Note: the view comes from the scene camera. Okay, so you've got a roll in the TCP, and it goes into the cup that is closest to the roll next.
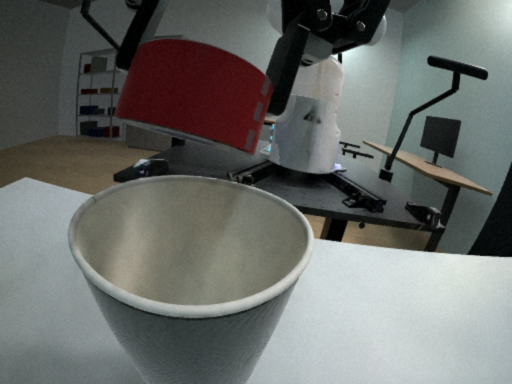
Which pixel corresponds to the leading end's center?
(183,137)

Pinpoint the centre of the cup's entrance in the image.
(191,215)

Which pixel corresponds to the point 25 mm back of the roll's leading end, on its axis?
(204,73)

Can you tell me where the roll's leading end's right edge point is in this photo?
(252,156)

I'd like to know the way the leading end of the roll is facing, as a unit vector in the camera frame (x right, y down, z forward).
[-0.28, 0.96, 0.10]

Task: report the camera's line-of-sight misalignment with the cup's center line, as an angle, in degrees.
62°

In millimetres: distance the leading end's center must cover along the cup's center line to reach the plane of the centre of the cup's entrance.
26 mm

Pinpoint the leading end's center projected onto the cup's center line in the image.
(195,143)

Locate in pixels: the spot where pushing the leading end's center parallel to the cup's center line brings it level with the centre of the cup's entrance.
(180,203)

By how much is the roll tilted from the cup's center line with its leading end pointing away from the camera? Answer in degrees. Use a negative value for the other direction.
-12

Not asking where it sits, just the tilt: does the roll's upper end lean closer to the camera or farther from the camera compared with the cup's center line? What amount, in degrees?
Farther, 12°

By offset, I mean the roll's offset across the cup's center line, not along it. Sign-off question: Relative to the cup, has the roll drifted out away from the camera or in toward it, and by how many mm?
Out away from the camera, 10 mm

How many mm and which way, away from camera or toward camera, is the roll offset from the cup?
10 mm away from the camera.

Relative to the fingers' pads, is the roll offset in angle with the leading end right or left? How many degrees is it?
0°

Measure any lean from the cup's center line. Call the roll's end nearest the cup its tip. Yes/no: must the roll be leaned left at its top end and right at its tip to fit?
yes

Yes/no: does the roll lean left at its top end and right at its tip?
no
